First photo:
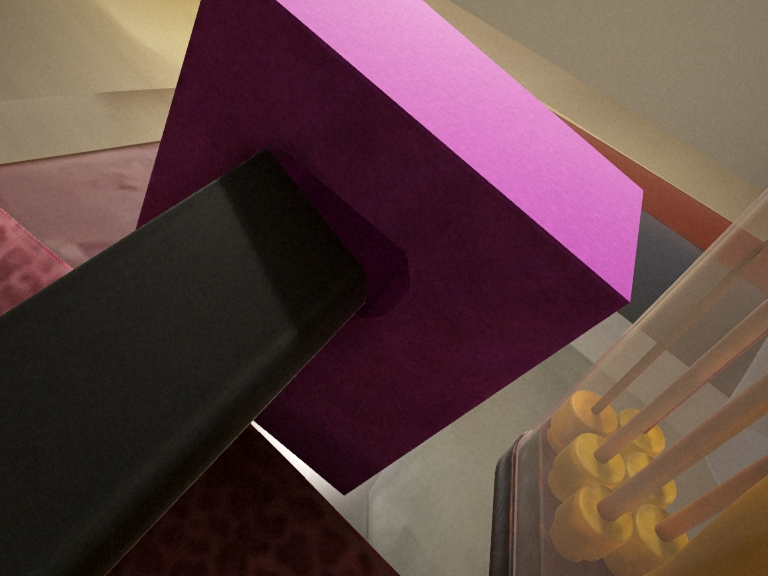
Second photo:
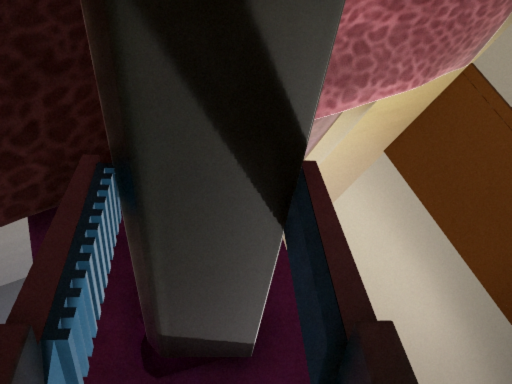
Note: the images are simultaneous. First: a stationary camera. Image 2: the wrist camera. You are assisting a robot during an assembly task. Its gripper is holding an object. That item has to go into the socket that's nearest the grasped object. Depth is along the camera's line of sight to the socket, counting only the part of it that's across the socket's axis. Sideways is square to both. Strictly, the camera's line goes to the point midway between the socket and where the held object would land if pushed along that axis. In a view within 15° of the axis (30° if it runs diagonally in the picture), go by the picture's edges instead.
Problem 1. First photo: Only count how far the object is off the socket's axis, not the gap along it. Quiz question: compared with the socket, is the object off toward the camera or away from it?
Away from it
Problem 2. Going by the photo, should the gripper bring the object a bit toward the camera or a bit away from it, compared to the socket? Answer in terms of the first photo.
A bit toward the camera, 1.9 mm.
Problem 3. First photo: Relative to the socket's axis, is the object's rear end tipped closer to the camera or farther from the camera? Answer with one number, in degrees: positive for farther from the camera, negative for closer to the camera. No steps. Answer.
+13
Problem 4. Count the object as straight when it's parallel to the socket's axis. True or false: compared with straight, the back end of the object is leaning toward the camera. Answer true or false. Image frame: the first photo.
false
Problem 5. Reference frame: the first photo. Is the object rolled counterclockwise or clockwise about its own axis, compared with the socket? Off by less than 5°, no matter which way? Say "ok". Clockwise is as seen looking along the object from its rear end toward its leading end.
Clockwise
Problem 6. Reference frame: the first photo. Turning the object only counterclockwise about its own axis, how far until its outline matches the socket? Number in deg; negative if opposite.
+15
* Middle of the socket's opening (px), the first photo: (332, 246)
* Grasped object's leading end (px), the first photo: (304, 240)
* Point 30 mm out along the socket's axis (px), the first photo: (257, 317)
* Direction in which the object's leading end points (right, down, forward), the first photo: [0.56, -0.59, 0.58]
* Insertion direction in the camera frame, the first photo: [0.41, -0.52, 0.75]
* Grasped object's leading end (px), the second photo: (199, 328)
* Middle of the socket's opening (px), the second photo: (185, 336)
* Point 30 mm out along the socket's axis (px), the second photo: (184, 323)
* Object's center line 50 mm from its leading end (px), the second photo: (201, 265)
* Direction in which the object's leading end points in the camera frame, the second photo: [-0.10, 0.61, 0.79]
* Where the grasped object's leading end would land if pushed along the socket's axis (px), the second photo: (199, 329)
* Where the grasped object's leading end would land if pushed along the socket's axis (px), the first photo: (312, 232)
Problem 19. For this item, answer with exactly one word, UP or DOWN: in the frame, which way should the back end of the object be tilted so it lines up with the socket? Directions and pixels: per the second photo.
DOWN
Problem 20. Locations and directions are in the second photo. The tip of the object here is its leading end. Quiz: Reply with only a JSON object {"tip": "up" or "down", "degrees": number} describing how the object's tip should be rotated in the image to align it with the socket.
{"tip": "up", "degrees": 13}
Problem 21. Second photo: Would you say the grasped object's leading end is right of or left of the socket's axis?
Right
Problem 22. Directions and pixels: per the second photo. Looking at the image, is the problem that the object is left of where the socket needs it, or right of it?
It's right of it.
